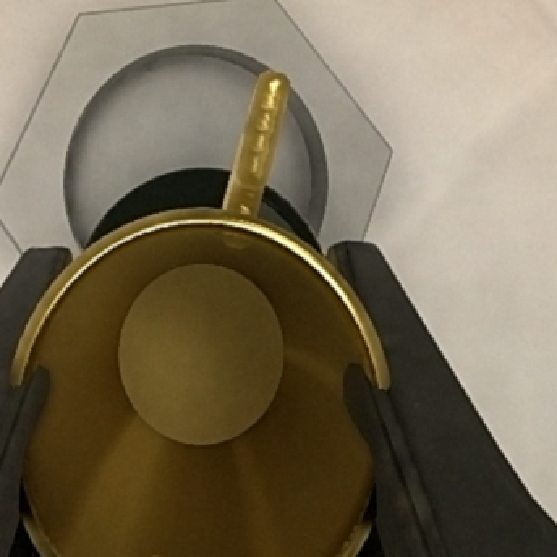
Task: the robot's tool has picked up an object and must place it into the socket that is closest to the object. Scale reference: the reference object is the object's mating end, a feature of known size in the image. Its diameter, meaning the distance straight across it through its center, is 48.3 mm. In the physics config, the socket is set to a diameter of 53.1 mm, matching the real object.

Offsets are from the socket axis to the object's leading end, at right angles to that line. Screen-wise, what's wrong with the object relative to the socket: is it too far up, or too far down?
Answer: It's too far down on the screen.
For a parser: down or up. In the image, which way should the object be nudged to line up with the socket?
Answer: up
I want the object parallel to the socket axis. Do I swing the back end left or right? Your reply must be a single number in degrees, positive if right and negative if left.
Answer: 7.0
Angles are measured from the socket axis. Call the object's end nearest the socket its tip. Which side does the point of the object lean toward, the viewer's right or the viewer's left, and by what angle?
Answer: The viewer's right, 7.0°
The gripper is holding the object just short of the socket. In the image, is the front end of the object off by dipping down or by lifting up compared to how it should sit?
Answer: down
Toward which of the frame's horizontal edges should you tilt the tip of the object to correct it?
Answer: Toward the top edge
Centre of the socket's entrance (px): (198, 177)
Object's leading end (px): (202, 303)
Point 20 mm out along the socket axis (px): (211, 175)
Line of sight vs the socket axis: 6.6 degrees
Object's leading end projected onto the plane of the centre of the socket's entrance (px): (197, 298)
